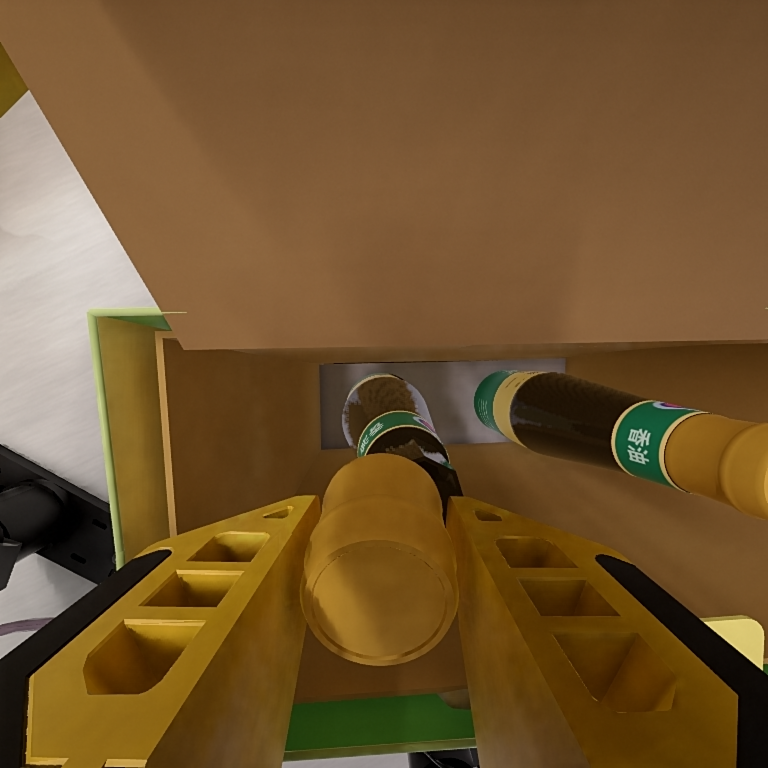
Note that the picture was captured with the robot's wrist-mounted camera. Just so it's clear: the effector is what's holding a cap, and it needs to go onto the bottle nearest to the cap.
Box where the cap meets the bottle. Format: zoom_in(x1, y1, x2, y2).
zoom_in(230, 330, 560, 660)
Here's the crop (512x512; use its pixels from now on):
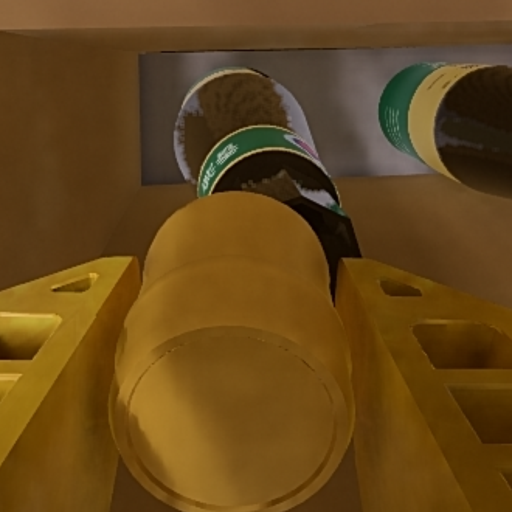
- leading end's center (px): (236, 274)
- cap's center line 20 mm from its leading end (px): (233, 350)
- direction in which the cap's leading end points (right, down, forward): [0.02, -0.23, 0.97]
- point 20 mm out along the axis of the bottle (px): (316, 317)
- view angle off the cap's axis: 32.5°
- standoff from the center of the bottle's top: 4 mm
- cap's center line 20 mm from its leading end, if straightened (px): (244, 329)
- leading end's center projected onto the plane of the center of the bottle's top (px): (235, 266)
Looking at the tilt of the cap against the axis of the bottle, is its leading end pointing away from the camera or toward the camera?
toward
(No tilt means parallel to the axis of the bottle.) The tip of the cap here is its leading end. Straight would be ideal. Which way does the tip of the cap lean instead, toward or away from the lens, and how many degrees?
Toward the lens, 8.0°
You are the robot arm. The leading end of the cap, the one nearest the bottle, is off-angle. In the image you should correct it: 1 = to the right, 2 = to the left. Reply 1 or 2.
2
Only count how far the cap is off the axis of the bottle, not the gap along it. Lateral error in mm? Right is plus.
-11 mm
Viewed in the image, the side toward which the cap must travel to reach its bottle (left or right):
Right
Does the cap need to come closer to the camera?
No.
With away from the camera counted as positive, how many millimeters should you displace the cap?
4 mm
